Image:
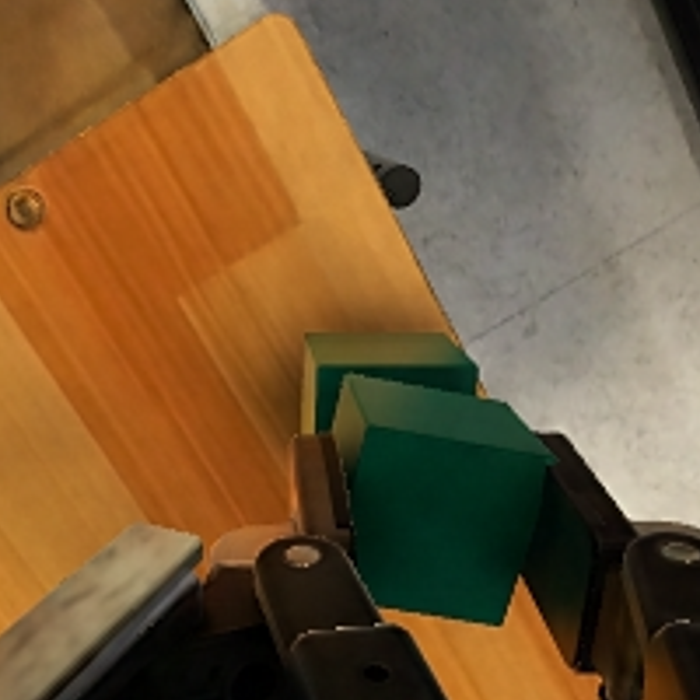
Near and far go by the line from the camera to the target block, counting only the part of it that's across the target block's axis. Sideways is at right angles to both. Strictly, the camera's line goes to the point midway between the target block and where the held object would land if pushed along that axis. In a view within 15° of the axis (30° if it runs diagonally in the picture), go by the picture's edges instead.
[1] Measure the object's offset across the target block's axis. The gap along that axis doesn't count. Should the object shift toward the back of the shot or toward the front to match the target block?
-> Toward the front
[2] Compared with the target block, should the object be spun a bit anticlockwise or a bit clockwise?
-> anticlockwise
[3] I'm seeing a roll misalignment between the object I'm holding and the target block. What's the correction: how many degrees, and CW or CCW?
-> 10° CCW
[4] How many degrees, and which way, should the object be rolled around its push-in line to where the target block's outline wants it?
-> 10° counterclockwise.
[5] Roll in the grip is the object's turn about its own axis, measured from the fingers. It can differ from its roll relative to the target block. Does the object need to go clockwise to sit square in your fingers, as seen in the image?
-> No
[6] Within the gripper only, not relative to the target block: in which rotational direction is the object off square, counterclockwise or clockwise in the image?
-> Clockwise
